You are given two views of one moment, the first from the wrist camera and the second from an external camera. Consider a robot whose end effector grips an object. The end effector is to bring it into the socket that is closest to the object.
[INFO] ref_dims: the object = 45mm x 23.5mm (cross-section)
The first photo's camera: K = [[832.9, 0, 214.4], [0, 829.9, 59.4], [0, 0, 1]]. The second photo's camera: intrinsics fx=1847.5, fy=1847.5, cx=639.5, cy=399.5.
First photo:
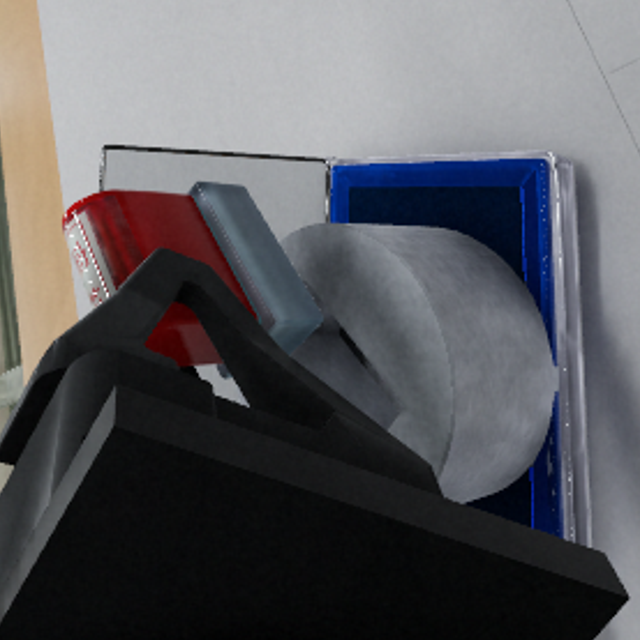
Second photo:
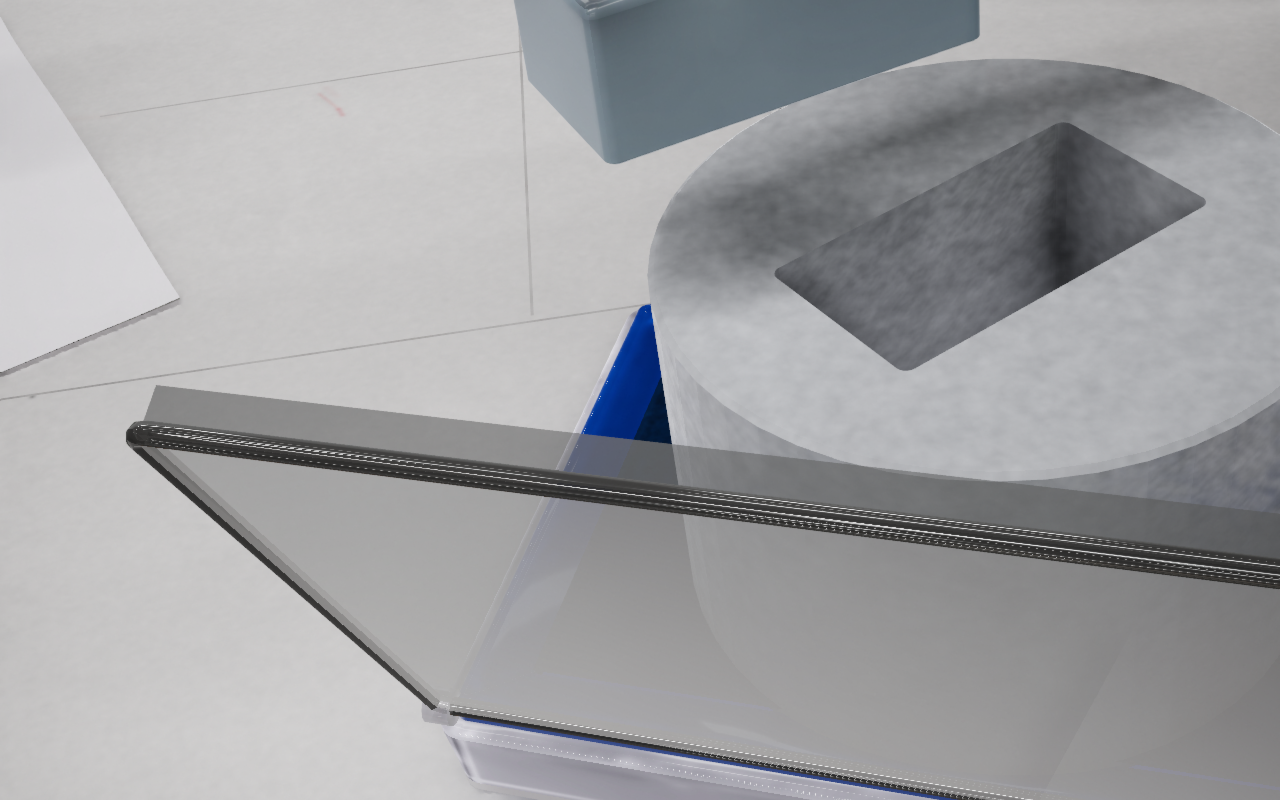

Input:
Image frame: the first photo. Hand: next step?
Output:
Tilt the object's rear end 3° away from the camera, pivoting on its leading end. Roll it 8° counterclockwise, as seen from its rear end. Shift the object 25.8 mm down in the image. Then push it straight in.

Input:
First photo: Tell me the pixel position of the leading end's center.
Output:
(257, 275)

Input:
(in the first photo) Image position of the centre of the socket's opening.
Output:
(329, 369)

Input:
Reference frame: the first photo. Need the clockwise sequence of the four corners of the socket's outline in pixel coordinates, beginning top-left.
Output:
(304, 278), (404, 407), (356, 471), (265, 338)

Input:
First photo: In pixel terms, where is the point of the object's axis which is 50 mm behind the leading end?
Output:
(104, 275)

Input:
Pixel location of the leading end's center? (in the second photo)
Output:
(751, 59)

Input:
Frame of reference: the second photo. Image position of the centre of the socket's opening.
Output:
(990, 237)

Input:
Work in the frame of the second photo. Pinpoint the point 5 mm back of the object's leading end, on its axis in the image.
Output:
(747, 17)

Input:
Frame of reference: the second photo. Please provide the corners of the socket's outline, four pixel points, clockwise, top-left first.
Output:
(769, 272), (1063, 119), (1211, 202), (904, 374)

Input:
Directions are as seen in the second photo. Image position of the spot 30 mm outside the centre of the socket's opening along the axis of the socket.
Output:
(989, 8)

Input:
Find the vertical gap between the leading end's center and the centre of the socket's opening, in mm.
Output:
24.8 mm

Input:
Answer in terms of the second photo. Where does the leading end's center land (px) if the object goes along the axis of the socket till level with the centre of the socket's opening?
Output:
(769, 240)

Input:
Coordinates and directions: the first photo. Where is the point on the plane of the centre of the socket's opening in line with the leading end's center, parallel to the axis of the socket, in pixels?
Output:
(319, 274)

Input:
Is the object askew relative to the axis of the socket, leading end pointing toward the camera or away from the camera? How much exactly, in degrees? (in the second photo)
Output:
Toward, 3°

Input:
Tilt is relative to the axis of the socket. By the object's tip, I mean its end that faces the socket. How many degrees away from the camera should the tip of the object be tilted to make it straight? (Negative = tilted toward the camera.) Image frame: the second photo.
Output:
3°

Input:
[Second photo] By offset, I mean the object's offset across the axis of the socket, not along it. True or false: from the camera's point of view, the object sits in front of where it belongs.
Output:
False

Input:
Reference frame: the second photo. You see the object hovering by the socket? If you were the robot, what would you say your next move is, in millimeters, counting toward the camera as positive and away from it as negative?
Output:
+2.0 mm
